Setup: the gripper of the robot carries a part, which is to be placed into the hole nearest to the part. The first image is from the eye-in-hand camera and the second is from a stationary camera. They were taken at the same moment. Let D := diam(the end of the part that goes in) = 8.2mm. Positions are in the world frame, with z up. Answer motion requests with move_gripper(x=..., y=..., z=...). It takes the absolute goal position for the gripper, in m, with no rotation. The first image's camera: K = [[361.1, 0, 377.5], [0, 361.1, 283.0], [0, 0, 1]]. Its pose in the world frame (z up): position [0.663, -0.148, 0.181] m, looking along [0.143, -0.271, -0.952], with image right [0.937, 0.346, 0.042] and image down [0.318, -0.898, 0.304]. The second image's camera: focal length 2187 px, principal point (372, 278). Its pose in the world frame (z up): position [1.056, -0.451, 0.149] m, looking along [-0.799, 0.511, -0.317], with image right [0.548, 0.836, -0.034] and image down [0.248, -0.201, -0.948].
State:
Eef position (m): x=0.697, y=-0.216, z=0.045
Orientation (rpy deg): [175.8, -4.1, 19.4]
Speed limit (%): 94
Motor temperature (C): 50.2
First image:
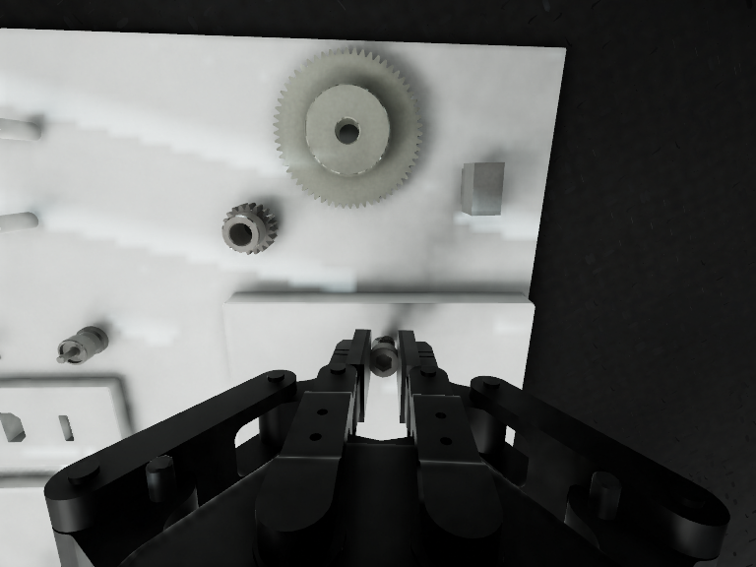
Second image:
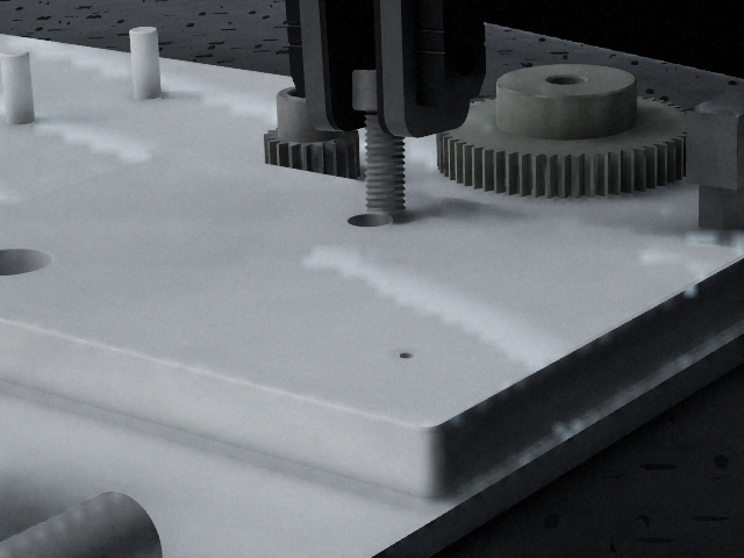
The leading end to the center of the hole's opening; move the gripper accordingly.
move_gripper(x=0.695, y=-0.219, z=0.043)
